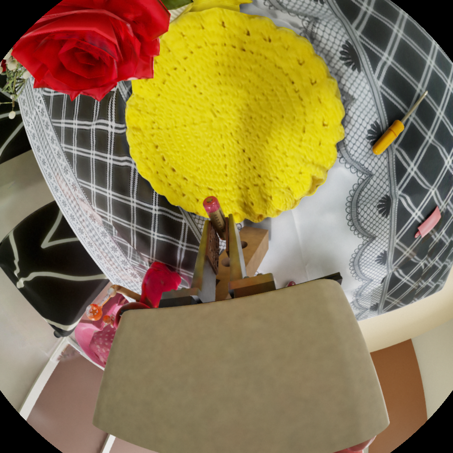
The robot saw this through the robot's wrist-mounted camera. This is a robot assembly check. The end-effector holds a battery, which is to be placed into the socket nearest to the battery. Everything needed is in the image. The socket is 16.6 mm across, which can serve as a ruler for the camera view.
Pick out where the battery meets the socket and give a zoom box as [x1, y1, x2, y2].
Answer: [190, 170, 290, 270]
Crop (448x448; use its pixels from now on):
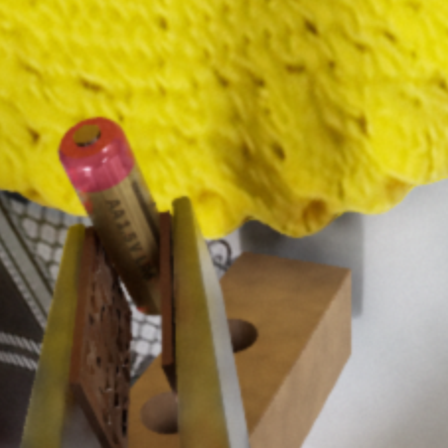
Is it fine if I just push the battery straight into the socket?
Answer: No. Tilt the battery's back end 12° to the right and 17° away from the viewer, pivoting on its leading end. Move the battery 1.7 mm to the left. Then guide it straight in.
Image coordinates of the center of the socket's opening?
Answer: [172, 411]
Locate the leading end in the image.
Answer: [162, 293]
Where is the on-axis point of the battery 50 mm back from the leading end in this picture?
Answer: [86, 133]
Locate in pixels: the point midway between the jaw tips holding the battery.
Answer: [146, 260]
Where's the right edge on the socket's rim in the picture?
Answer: [204, 407]
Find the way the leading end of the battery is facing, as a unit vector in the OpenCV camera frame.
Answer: [0.29, 0.64, 0.71]
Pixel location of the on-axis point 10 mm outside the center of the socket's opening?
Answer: [167, 381]
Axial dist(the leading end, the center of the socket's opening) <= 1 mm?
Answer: no
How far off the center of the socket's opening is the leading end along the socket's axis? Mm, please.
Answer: 35.6 mm
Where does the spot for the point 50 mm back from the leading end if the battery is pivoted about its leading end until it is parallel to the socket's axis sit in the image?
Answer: [132, 87]
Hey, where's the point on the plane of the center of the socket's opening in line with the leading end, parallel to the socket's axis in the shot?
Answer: [178, 411]
